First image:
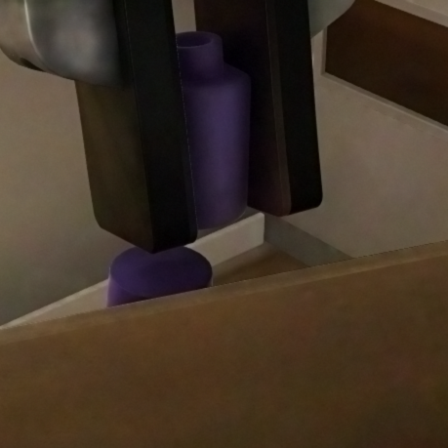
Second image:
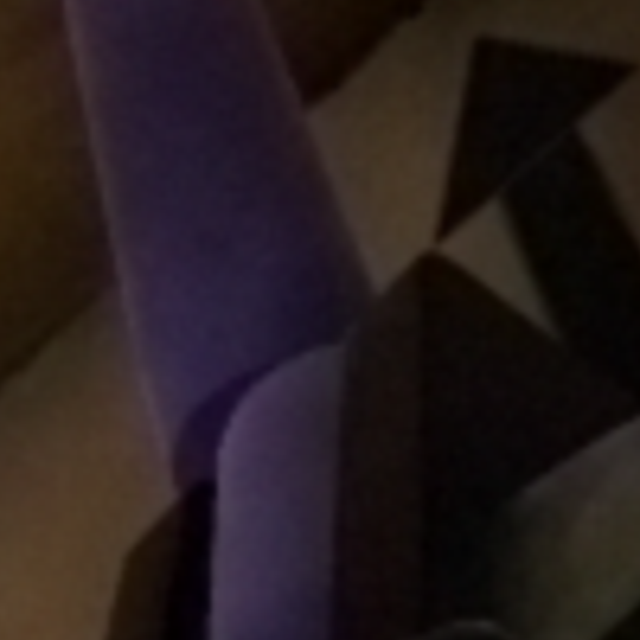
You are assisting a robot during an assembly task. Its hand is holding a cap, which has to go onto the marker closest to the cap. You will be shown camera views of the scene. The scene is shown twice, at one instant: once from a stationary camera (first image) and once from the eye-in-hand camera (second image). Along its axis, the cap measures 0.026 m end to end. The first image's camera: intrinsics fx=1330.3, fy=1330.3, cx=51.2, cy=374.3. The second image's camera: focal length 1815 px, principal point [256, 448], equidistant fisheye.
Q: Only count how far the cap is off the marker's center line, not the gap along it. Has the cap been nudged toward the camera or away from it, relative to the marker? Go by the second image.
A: Toward it
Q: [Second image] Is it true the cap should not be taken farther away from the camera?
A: No
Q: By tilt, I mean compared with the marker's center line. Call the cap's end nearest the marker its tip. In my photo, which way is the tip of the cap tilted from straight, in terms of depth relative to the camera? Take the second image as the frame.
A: Away from the camera
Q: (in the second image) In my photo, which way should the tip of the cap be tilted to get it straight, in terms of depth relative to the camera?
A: Toward the camera
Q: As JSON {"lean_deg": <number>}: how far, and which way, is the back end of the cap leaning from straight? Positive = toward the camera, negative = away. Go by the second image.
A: {"lean_deg": 6}
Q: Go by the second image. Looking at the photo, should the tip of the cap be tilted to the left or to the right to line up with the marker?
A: To the left.
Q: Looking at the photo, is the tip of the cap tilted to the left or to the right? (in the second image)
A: To the right.
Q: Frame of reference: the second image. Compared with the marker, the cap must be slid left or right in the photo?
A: Left
